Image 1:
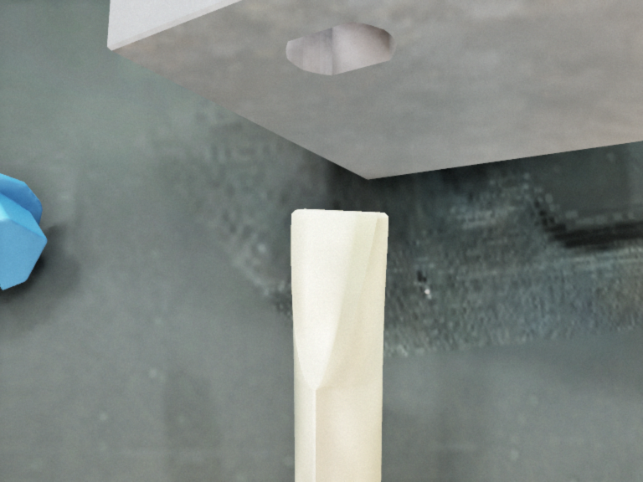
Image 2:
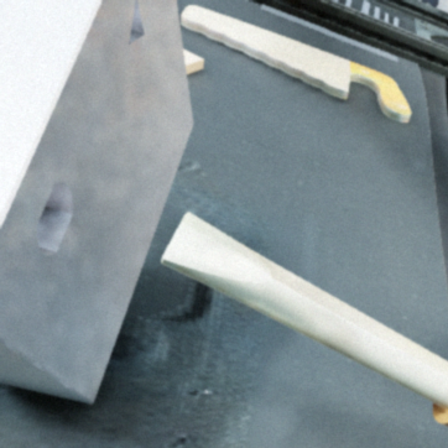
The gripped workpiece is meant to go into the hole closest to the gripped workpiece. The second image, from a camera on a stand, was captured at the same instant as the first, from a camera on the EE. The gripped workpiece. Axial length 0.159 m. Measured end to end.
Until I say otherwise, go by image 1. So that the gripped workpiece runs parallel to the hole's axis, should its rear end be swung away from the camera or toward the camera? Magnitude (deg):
16° toward

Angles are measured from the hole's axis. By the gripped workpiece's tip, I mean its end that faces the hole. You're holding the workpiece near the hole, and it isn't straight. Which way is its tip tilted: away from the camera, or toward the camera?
toward

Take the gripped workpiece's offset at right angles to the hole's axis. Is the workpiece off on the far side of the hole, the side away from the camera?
No
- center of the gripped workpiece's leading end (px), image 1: [338, 211]
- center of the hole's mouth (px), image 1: [340, 51]
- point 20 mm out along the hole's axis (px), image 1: [339, 193]
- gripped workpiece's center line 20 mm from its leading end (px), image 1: [338, 367]
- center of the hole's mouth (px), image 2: [55, 219]
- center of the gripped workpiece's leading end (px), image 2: [173, 236]
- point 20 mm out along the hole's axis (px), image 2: [156, 249]
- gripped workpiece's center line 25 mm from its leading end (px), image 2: [281, 295]
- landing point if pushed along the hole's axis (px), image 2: [52, 200]
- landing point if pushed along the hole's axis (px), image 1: [339, 33]

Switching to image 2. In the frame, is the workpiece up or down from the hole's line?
It's up from the line in the frame.

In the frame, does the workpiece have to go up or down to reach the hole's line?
It has to go down in the frame.
